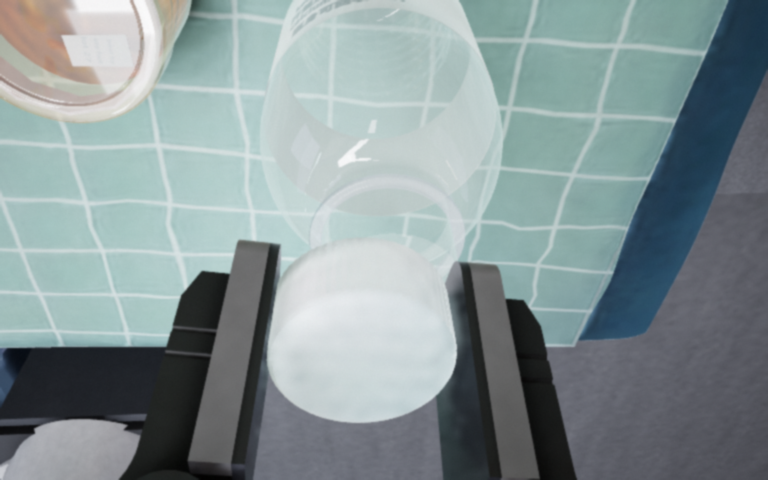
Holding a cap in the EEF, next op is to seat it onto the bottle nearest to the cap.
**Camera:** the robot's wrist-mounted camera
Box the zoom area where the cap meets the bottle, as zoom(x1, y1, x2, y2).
zoom(180, 60, 580, 460)
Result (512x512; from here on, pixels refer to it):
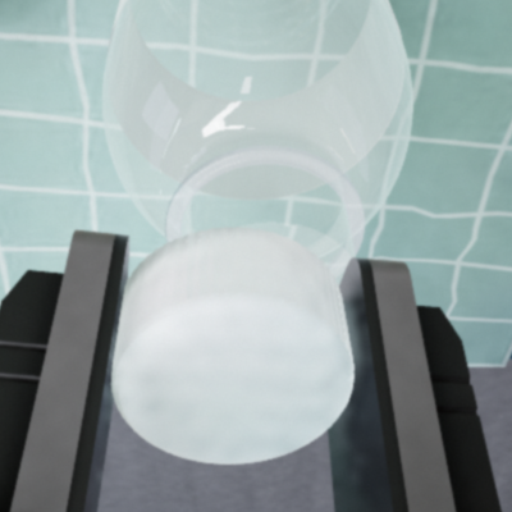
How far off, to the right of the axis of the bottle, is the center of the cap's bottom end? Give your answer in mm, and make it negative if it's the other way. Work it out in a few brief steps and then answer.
Leading end at (231, 315), bottle at (269, 292)
Gap along the axis ≈ 5.1 mm
Pushed straight on, it lands at (231, 289)
Its miss has a component of 37.5 px to the left
Scale that way ≈ 7.04 px/mm
Offset = 37.5 / 7.04 = 5.3 mm
=> -5.3
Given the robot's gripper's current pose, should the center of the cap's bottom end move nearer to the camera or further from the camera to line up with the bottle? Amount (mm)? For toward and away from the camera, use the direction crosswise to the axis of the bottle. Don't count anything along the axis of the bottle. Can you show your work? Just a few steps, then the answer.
Leading end at (231, 315), bottle at (269, 292)
Gap along the axis ≈ 5.1 mm
Pushed straight on, it lands at (231, 289)
Its miss has a component of 4.6 px nearer to the camera
Scale that way ≈ 4.99 px/mm
Offset = 4.6 / 4.99 = 0.9 mm
=> 0.9 mm further
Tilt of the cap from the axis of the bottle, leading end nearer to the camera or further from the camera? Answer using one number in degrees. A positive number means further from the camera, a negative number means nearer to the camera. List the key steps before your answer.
Leading end at (231, 315)
10 mm back along its center line: (233, 369)
If it were straight, that would be at (232, 373)
The difference has a component of 3.6 px nearer to the camera
At about 5.08 px/mm, that's 3.6 / 5.08 = 0.7 mm
Its back end leans asin(0.7 / 10) = 4° that way, so its leading end points further from the camera
=> 4
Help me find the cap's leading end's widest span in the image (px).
224
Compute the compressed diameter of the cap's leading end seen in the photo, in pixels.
165
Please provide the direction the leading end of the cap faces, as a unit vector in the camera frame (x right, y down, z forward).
[-0.05, -0.59, 0.81]
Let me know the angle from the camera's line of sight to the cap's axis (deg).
43
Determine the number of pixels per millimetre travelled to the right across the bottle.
7.0
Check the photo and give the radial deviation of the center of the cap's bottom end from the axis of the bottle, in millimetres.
5.4
